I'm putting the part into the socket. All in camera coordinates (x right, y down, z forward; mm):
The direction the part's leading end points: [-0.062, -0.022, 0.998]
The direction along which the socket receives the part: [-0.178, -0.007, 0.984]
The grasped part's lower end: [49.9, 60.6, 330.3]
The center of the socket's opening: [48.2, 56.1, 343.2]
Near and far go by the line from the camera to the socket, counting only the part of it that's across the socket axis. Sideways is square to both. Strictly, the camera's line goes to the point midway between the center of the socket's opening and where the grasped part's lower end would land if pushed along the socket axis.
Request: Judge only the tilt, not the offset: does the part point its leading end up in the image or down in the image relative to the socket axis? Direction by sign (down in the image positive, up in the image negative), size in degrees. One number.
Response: -4
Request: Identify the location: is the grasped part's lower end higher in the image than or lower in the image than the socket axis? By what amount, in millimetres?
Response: 4.2 mm lower
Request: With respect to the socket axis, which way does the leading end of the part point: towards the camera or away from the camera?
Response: Away
